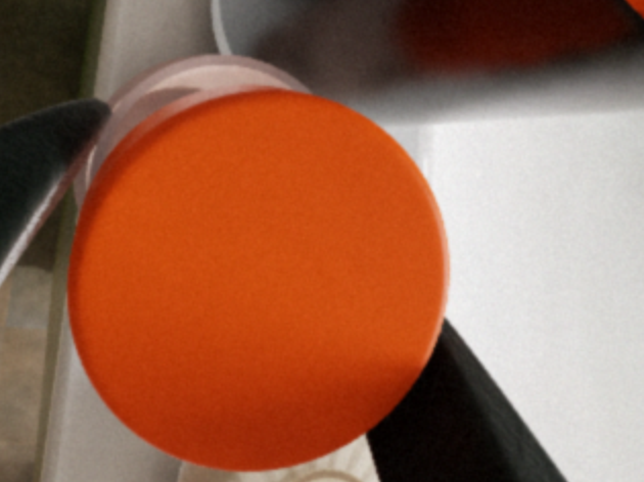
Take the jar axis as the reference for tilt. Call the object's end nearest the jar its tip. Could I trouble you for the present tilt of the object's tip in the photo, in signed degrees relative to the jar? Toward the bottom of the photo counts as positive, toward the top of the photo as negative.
-8.0°

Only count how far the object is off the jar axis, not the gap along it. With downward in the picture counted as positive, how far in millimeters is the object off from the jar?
+9.5 mm

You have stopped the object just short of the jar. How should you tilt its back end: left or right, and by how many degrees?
Right, 3.9°
